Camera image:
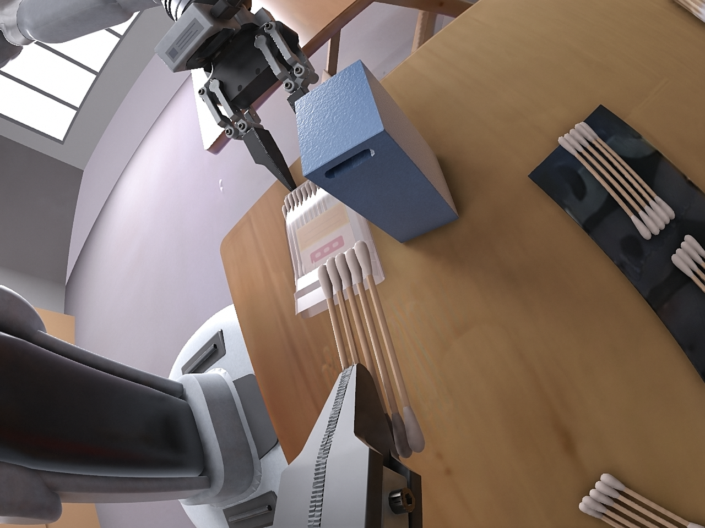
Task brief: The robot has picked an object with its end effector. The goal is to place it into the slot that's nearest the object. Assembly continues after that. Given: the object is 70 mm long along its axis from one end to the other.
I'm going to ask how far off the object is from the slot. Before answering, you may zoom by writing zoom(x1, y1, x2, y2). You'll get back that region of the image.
zoom(190, 80, 530, 420)
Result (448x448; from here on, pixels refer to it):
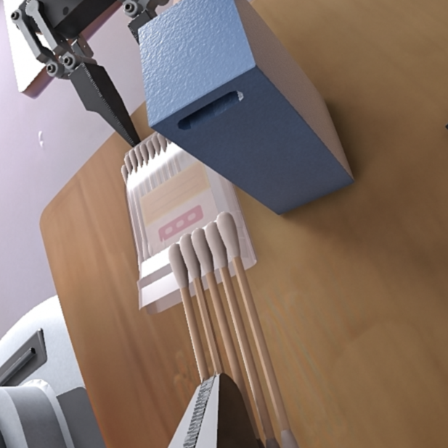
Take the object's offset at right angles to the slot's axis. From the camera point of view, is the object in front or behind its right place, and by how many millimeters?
Behind, 6.8 mm
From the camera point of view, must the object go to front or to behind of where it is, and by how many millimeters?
To front, 6.8 mm
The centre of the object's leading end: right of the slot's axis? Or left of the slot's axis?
Left
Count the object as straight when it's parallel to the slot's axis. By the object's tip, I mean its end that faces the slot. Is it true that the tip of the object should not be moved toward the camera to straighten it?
No
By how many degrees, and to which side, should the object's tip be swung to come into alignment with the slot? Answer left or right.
4 degrees, right
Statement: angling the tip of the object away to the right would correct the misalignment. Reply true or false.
true
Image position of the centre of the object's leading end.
[199, 227]
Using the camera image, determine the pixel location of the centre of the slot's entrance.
[210, 111]
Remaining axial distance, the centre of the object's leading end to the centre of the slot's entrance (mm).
32.0 mm
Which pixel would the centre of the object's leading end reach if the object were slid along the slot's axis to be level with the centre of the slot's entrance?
[182, 131]
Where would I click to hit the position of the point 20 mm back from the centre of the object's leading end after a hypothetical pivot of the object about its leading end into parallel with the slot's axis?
[211, 299]
